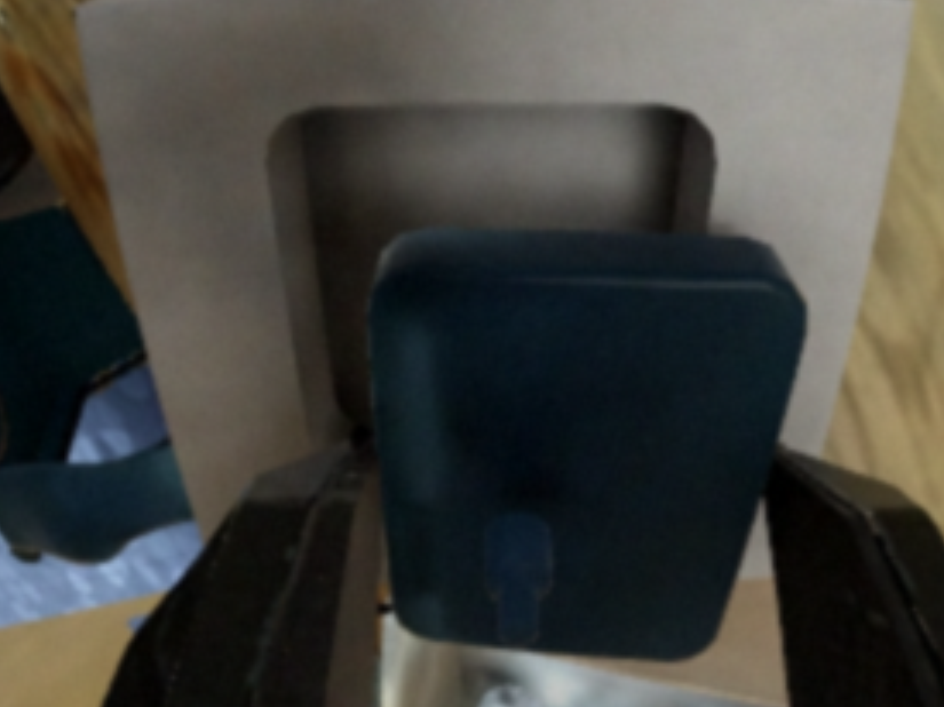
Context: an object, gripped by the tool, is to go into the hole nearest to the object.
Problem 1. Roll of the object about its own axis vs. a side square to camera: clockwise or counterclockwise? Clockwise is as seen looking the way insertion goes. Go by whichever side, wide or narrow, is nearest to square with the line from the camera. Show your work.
Across its leading end, its midline runs from (388, 445) to (750, 450)
Square to the camera, that would run from (391, 465) to (753, 430)
So it's rolled about 8° clockwise
Answer: clockwise
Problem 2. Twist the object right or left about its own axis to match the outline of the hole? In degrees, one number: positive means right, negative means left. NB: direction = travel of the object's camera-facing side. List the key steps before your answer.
Across its leading end, its midline runs from (388, 445) to (750, 450)
Matched to the hole, that would run from (388, 448) to (751, 446)
So it's rolled about 1° right
Answer: -1
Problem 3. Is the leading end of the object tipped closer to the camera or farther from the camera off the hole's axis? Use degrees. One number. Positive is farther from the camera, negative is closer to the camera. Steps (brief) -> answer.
Leading end at (572, 449)
30 mm back along its center line: (588, 633)
If it were straight, that would be at (588, 642)
The difference has a component of 8.9 px closer to the camera
At about 5.9 px/mm, that's 8.9 / 5.9 = 1.5 mm
Its rear end leans asin(1.5 / 30) = 3° that way, so its leading end points farther from the camera
Answer: 3
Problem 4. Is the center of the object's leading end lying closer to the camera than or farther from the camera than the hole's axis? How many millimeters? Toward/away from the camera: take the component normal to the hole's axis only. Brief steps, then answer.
Leading end at (572, 449), hole at (493, 350)
Gap along the axis ≈ 7.9 mm
Pushed straight in, it lands at (568, 410)
Its miss has a component of 62.9 px farther from the camera
Scale that way ≈ 6.22 px/mm
Offset = 62.9 / 6.22 = 10.1 mm
Answer: farther, 10.1 mm
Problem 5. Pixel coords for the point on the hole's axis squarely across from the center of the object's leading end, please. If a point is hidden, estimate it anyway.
(492, 388)
